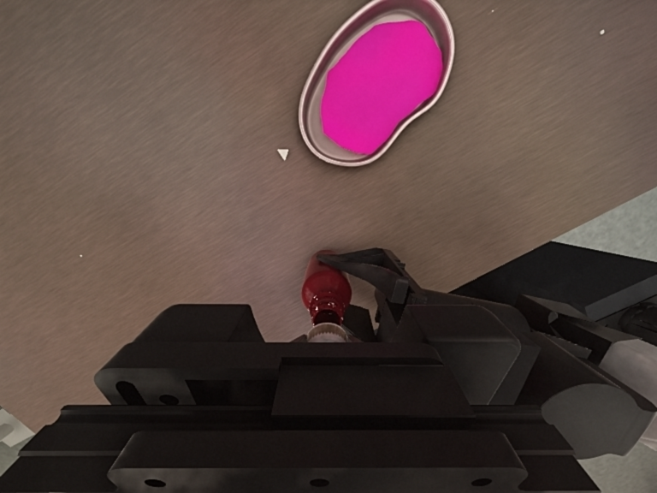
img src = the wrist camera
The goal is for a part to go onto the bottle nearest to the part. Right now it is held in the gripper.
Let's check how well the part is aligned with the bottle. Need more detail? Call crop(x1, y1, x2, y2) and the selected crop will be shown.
crop(280, 270, 380, 370)
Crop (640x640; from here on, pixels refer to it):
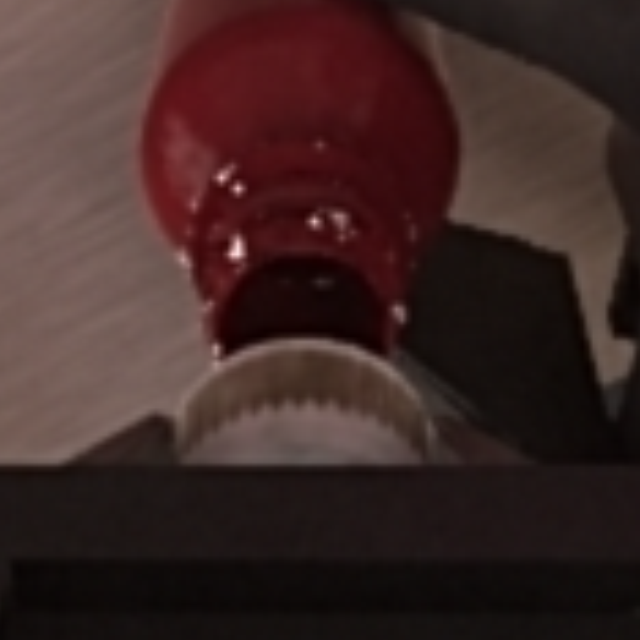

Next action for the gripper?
Tilt the part's tail end 5.2° nearer to the camera, pivoting on its leading end. Move the part 2.7 mm nearer to the camera. Then slide it straight on.

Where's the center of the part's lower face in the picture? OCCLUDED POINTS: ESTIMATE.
(300, 445)

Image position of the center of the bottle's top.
(303, 327)

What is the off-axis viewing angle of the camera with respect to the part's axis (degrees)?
42.6°

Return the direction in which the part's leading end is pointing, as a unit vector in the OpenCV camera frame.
[-0.02, -0.32, 0.95]

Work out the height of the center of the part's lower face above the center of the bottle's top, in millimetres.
19.5 mm

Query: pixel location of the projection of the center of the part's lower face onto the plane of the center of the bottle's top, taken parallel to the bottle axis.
(299, 345)

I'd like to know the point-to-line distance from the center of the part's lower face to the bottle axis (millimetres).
2.8 mm
